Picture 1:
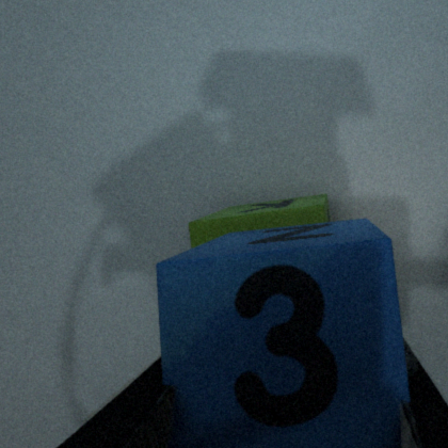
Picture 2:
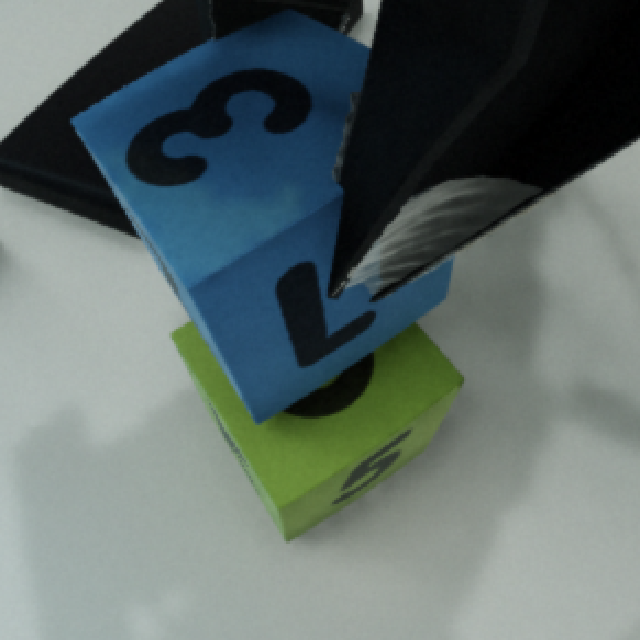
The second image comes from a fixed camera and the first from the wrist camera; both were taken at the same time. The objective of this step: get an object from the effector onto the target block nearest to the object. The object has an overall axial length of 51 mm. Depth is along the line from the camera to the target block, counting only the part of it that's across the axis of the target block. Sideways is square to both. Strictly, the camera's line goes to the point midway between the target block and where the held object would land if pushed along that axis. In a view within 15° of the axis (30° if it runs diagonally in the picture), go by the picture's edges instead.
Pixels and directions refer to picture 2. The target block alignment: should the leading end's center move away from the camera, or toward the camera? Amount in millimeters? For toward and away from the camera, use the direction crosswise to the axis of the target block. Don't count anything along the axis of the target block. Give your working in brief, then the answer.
Picture 2: leading end at (295, 282), target block at (313, 355)
Picture 1: leading end at (304, 297), target block at (264, 280)
Let g be the gap along the axis, d the offset away from picture 2's camera, and s the offset to the right in picture 2
s ≈ -3.0 mm
In picture 2 it looks 16.6 mm out along the axis: 0.47 g + 0.88 d + 0.02 s = 16.6
In picture 1 it looks 15.0 mm across the axis (right is positive): 0.99 d + 0.13 s = 15.0
Solving: g = 6.3 mm, d = 15.5 mm
Final answer: toward, 15.5 mm
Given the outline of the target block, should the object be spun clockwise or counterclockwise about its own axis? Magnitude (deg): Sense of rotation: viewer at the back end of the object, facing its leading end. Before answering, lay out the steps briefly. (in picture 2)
Across its leading end, its midline runs from (203, 339) to (378, 229)
Matched to the target block, that would run from (205, 342) to (376, 227)
So it's rolled about 2° clockwise
Final answer: counterclockwise, 2°
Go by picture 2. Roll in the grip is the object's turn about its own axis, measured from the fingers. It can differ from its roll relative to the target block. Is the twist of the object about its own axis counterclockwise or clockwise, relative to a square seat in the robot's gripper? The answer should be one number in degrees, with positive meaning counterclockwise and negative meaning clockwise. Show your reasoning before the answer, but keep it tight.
Across its leading end, its midline runs from (203, 339) to (378, 229)
Square in the fingers, that would run from (197, 327) to (387, 239)
So it's rolled about 9° counterclockwise
Final answer: 9
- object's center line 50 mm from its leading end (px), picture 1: (285, 374)
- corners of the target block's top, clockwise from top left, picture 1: (186, 221), (324, 203), (342, 339), (203, 358)
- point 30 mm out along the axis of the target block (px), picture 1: (241, 316)
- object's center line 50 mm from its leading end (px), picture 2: (249, 107)
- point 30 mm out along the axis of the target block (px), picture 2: (309, 274)
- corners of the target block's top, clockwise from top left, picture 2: (167, 332), (332, 233), (467, 379), (277, 512)
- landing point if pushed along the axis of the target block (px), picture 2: (297, 298)
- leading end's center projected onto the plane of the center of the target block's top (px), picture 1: (306, 290)
